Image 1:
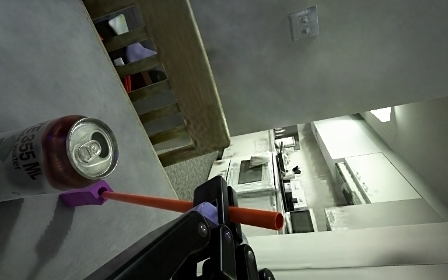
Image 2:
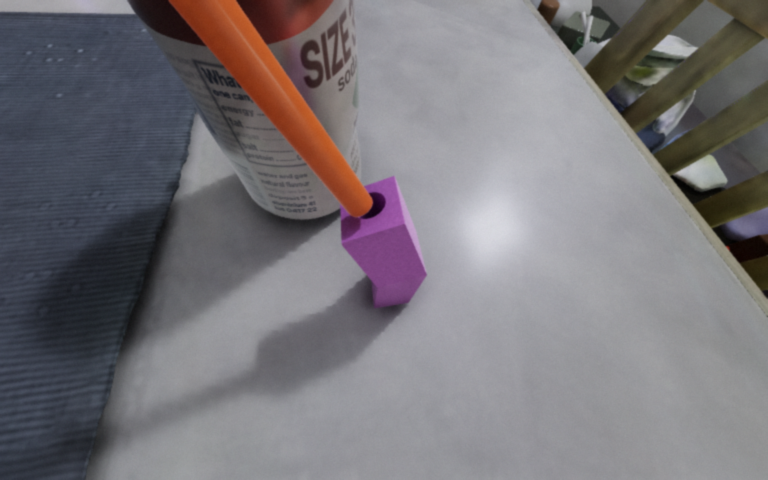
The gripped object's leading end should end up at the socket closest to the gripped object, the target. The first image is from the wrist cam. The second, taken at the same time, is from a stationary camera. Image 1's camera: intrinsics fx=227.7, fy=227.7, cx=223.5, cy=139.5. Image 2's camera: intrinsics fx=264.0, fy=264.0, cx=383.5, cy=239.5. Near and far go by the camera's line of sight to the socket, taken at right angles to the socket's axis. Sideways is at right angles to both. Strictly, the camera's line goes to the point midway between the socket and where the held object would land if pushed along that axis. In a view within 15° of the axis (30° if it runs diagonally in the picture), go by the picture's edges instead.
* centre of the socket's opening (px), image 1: (102, 191)
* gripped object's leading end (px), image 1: (105, 194)
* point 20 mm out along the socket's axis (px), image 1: (110, 191)
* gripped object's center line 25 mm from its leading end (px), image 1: (113, 196)
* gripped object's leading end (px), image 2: (360, 206)
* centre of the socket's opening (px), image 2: (369, 205)
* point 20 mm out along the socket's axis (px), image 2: (340, 153)
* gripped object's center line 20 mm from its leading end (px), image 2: (319, 153)
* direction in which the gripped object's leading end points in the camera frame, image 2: [0.41, 0.53, 0.75]
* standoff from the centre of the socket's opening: 4 mm
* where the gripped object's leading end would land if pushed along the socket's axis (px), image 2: (365, 214)
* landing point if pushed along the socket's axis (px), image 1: (103, 194)
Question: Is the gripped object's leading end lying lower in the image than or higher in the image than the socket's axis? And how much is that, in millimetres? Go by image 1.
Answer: 4 mm lower
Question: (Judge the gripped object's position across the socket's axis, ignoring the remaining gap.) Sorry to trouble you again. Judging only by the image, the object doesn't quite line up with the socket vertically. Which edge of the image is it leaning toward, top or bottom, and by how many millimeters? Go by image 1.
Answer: Bottom, 4 mm
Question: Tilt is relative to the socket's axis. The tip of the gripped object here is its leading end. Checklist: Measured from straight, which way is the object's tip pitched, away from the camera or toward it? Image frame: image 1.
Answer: The tip is pitched 5° away from the camera.
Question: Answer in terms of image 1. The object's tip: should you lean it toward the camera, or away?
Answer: toward
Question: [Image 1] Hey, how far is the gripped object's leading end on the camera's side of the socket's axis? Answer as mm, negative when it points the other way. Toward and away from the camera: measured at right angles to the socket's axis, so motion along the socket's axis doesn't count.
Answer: -1
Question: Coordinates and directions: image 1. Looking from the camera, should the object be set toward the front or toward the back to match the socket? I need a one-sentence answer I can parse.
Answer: It should be set toward the front.
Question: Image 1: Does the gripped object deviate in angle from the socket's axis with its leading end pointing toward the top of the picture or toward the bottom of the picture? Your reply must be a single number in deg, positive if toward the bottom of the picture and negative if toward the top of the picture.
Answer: -3
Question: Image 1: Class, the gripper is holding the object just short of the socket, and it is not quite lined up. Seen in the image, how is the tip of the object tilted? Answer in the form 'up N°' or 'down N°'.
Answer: up 3°
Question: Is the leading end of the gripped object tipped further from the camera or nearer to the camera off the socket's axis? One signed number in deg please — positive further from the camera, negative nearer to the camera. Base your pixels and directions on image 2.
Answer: -3
